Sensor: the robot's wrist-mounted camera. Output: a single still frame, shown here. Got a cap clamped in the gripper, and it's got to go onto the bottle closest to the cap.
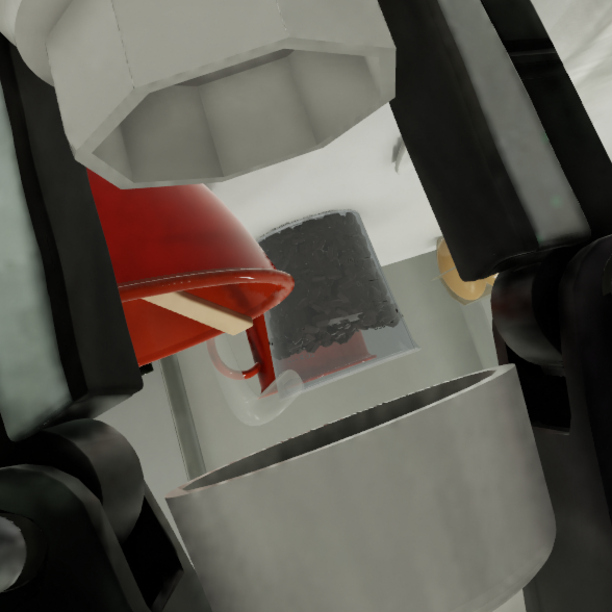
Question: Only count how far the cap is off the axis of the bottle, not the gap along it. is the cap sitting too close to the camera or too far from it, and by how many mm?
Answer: too far from the camera, 13.6 mm
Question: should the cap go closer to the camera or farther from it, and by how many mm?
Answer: closer to the camera, 13.6 mm
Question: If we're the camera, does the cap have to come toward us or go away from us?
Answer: toward us
